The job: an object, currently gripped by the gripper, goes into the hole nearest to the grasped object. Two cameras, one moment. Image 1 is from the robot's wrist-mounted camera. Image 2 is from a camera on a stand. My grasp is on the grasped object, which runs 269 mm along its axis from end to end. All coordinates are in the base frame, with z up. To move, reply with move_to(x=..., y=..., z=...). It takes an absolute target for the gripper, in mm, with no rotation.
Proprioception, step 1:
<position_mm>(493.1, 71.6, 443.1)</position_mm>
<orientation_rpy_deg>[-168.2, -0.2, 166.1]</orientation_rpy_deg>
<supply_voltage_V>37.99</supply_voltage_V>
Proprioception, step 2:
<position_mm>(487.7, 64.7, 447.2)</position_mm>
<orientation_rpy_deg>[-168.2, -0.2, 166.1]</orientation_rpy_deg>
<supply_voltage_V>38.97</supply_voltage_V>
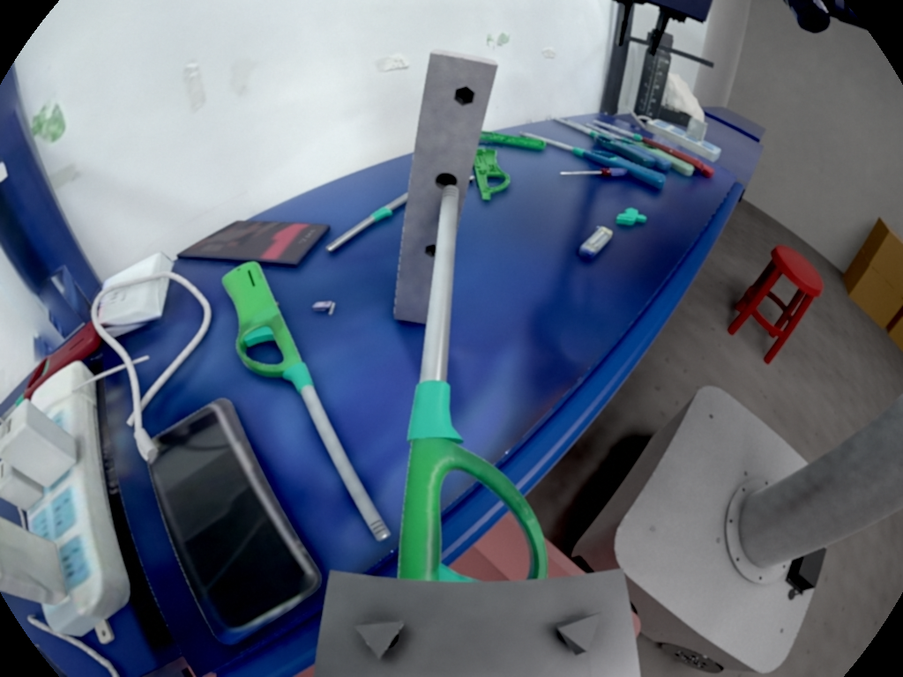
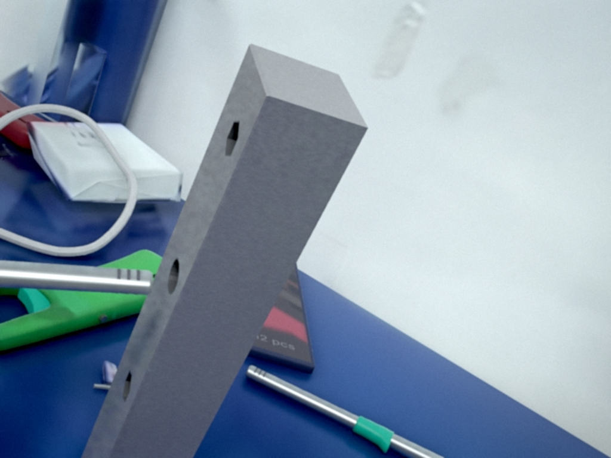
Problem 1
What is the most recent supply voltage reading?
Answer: 38.97 V
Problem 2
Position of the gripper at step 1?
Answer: (493.1, 71.6, 443.1)
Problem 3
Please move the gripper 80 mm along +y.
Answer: move_to(x=487.7, y=144.7, z=447.2)
